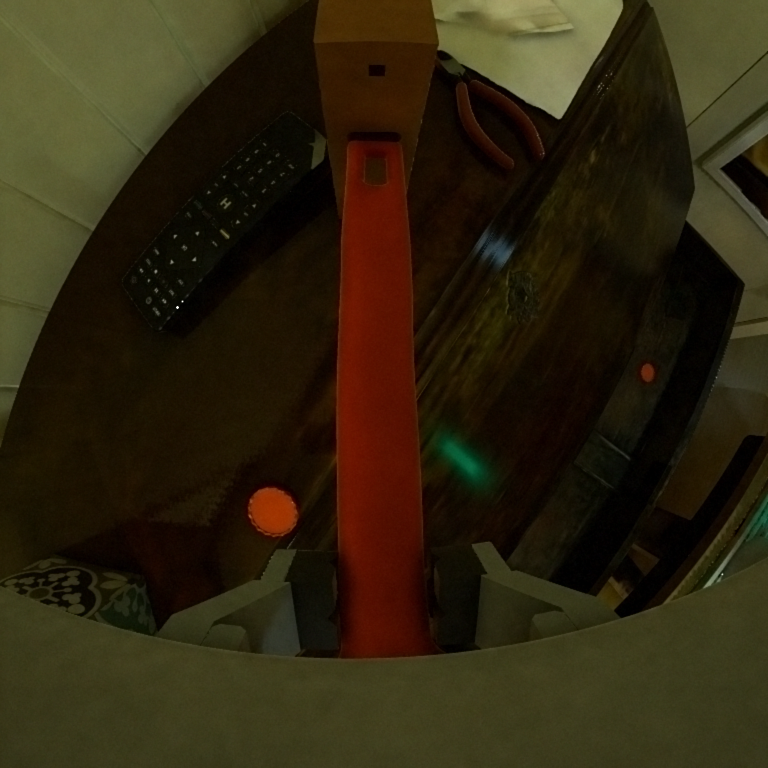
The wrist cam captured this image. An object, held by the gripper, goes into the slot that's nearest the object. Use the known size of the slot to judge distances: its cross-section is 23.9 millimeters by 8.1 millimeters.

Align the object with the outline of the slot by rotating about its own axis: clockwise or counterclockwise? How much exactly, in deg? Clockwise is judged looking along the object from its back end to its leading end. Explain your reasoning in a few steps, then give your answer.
Across its leading end, its midline runs from (348, 144) to (401, 146)
Matched to the slot, that would run from (348, 145) to (401, 145)
So it's rolled about 2° clockwise
Answer: 2° counterclockwise

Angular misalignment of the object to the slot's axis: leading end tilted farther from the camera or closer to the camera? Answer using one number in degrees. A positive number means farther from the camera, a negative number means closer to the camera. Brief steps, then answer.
If it were straight, the object would be seen about 54° from end-on
It's seen about 32° from end-on
Its back end leans 54 - 32 = 22° closer to the camera, so its leading end points farther from the camera
Answer: +22

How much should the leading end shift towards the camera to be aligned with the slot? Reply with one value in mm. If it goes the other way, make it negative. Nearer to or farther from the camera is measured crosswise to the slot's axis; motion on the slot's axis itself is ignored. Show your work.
Leading end at (374, 144), slot at (374, 137)
Gap along the axis ≈ 7.7 mm
Pushed straight in, it lands at (374, 131)
Its miss has a component of 5.9 px closer to the camera
Scale that way ≈ 1.34 px/mm
Offset = 5.9 / 1.34 = 4.4 mm
Answer: -4.4

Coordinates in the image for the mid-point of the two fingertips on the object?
(384, 572)

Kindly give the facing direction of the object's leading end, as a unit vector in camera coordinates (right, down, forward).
[-0.03, -0.92, 0.40]

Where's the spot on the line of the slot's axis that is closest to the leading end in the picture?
(374, 150)
